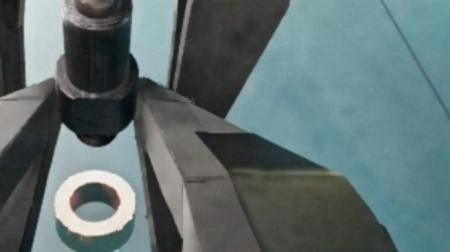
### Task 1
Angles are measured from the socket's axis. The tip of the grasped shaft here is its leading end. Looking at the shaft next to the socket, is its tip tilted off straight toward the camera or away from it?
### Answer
Its tip is tilted off away from the camera.
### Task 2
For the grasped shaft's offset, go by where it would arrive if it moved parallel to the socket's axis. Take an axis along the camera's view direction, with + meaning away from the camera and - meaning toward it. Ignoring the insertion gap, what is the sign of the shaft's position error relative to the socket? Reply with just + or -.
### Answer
-
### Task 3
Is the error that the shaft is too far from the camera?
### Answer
No
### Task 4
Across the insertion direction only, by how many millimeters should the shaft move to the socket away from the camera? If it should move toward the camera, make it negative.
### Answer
+1.6 mm
